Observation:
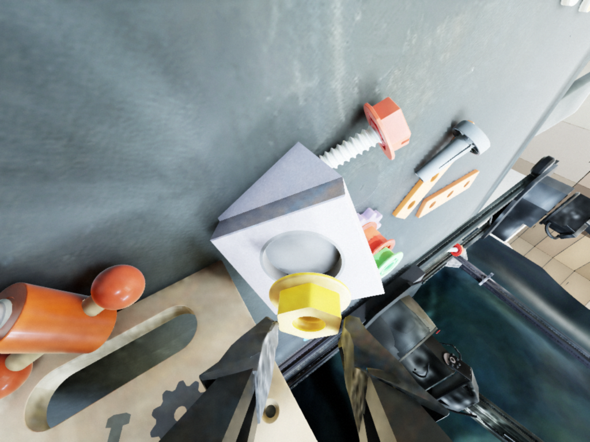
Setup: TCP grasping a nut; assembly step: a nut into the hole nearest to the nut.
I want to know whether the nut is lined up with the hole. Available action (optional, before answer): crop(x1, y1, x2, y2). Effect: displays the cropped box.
crop(230, 190, 390, 350)
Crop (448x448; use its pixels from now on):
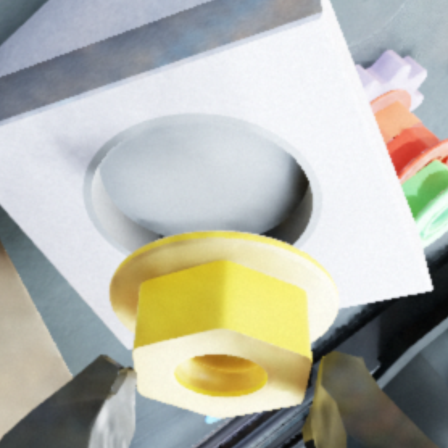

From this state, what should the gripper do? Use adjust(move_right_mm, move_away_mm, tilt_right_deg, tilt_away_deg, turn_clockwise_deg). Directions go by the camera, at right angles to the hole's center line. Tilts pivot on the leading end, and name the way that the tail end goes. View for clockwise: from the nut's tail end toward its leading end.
adjust(-4.4, 4.4, -1, -4, 0)

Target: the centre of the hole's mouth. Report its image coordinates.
(201, 204)

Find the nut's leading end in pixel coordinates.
(222, 295)

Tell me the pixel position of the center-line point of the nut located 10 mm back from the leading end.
(221, 358)

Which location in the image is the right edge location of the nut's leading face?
(336, 302)

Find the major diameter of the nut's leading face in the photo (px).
228 px

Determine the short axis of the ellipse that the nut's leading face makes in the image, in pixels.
123 px

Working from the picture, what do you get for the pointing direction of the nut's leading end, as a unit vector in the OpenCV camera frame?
[0.07, -0.67, 0.74]

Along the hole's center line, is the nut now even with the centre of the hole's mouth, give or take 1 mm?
No

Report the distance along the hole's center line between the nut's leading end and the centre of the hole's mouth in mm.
22.1 mm

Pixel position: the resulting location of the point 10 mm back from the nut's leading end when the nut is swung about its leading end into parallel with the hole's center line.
(220, 356)

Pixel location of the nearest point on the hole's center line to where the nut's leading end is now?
(193, 310)

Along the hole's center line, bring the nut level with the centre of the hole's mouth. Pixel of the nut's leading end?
(226, 189)
